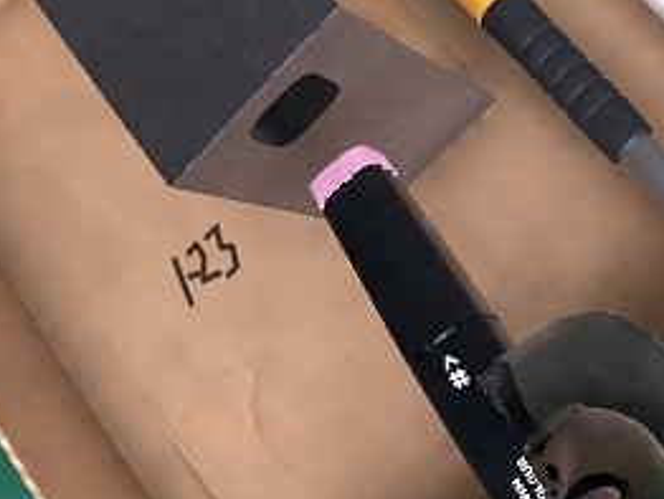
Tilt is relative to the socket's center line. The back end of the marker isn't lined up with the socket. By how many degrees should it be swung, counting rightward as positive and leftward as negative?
+7°

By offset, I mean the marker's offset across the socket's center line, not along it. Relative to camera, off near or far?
Far

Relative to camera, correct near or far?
Near

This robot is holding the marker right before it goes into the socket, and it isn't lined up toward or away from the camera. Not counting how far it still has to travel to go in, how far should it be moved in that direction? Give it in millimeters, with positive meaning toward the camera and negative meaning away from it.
+6.6 mm

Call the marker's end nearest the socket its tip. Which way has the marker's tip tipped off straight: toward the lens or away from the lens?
Away from the lens, by 4°.

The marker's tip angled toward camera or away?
away
